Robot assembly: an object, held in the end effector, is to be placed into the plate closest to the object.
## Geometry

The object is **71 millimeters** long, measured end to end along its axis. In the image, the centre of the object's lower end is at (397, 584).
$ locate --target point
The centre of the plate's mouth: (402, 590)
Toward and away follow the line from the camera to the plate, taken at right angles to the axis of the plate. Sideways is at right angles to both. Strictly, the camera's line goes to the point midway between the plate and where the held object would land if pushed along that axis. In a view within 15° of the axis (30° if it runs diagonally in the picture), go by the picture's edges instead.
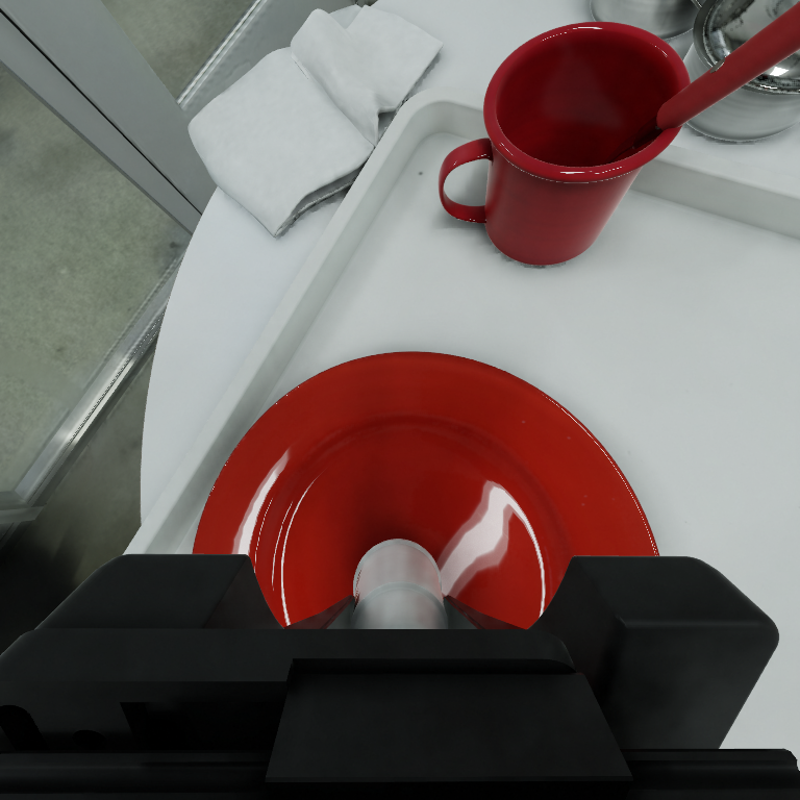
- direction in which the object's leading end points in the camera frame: [-0.03, 0.13, 0.99]
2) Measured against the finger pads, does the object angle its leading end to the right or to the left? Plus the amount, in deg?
left, 1°
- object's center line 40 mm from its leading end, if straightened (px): (381, 615)
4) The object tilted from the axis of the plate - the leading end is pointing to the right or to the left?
left
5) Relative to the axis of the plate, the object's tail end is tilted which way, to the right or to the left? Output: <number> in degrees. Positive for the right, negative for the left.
12
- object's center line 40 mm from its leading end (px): (399, 624)
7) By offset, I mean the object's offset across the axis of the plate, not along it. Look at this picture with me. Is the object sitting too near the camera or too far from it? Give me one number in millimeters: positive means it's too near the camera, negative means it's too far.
+4.2 mm
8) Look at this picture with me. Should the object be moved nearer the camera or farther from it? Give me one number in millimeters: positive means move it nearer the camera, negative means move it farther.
-4.2 mm
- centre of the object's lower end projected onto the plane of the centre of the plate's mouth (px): (400, 579)
